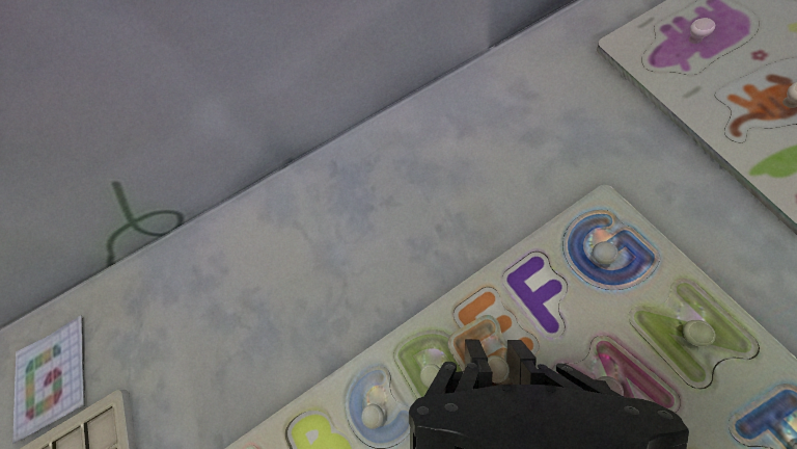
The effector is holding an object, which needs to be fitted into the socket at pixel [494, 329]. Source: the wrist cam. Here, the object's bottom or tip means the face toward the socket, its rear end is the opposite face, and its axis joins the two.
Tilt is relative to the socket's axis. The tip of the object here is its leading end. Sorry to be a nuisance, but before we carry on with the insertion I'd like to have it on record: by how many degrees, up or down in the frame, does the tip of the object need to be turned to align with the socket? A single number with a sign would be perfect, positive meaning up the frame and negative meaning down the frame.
+4°
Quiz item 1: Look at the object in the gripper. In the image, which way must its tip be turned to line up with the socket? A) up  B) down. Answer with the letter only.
A
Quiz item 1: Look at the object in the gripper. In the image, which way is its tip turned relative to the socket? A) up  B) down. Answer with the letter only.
B
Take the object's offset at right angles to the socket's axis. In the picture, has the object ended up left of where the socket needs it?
Yes
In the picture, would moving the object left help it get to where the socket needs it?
No
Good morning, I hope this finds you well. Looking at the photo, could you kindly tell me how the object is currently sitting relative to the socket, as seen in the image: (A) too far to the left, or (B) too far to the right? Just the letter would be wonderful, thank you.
A
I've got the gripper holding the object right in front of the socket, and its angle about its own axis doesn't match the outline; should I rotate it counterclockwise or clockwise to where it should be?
Rotate it 4° counterclockwise.
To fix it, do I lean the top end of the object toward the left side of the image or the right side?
Left side
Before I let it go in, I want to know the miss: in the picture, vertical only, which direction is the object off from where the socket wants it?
Down
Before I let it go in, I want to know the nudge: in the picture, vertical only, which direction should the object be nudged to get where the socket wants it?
Up
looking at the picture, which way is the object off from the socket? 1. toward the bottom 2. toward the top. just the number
1
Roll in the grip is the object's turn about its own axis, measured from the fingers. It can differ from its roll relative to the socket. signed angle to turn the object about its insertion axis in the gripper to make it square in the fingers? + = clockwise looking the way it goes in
+31°
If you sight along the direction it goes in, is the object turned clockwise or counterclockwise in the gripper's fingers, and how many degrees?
Counterclockwise, 31 degrees
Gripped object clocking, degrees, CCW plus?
+31°
